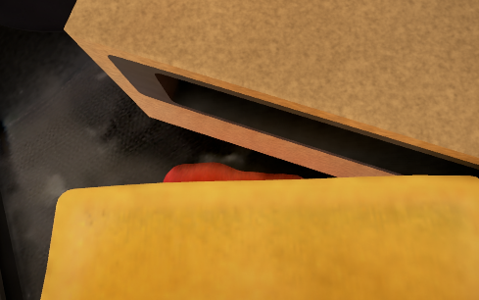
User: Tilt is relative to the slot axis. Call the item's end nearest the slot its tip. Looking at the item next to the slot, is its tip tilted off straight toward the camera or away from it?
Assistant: Its tip is tilted off away from the camera.
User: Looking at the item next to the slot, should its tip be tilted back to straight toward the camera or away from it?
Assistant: Its tip should be tilted back toward the camera.
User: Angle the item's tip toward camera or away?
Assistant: toward
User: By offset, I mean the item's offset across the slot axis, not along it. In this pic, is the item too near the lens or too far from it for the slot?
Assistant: Too near
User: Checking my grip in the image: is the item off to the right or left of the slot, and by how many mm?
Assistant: Left, 11.7 mm
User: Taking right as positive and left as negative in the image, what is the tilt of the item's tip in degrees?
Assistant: -20°
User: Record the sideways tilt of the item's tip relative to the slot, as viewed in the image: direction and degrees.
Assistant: Left, 20°
